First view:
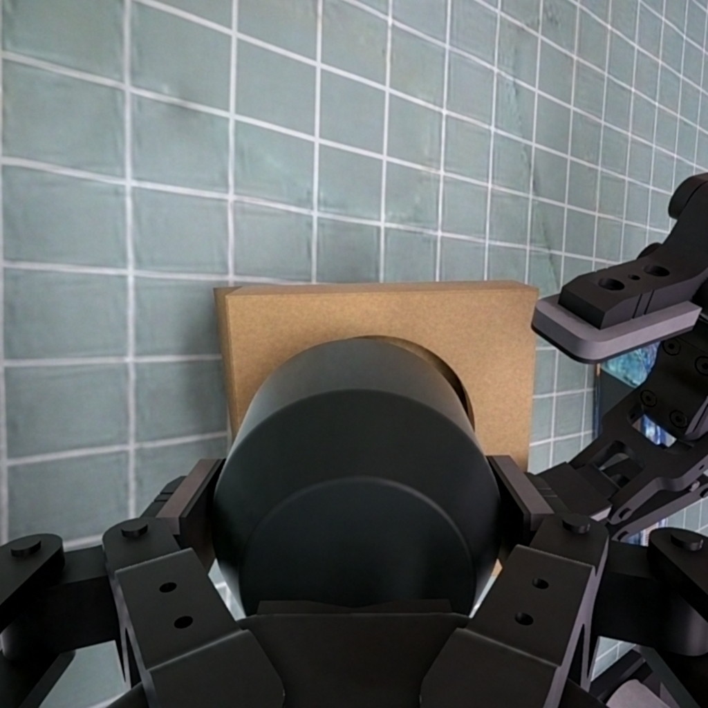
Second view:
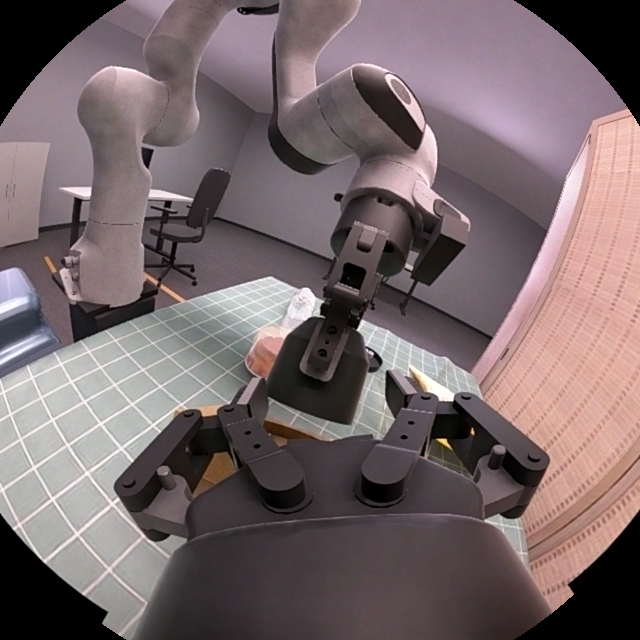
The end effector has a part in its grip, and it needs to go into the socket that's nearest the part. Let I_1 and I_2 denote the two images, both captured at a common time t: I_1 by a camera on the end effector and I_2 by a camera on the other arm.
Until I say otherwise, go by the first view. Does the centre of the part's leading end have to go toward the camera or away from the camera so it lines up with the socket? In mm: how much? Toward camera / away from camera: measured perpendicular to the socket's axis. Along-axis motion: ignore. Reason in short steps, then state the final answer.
The first view: leading end at [355, 450], socket at [373, 433]
The second view: leading end at [306, 408], socket at [289, 436]
Let g be the gap along the axis, d the offset away from the first view's camera, and s the offset to the right in the first view
s ≈ -6.8 mm
In the first view it looks 4.9 mm out along the axis: 0.39 g + 0.92 d + 0.04 s = 4.9
In the second view it looks 26.1 mm out along the axis: 0.98 g + 0.01 d - 0.21 s = 26.1
Solving: g = 25.2 mm, d = -5.1 mm
So: Away, 5.1 mm

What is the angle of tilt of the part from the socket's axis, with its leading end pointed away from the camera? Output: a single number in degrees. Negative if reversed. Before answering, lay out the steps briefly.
If it were straight, the part would be seen about 25° from end-on
It's seen about 23° from end-on
Its back end leans 25 - 23 = 2° toward the camera, so its leading end points away from the camera
So: +2

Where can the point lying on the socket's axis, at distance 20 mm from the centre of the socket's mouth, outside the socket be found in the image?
[376, 456]

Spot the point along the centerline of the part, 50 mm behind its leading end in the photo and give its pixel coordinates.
[357, 534]

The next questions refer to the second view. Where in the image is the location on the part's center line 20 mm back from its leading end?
[315, 384]

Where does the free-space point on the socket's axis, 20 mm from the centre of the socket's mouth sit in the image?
[297, 413]

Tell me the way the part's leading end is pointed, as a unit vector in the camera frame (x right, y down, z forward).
[-0.35, 0.91, -0.24]

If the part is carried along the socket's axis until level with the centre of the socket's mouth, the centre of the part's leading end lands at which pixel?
[295, 437]

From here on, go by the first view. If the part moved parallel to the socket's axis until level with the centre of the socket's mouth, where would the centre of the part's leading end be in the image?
[355, 422]
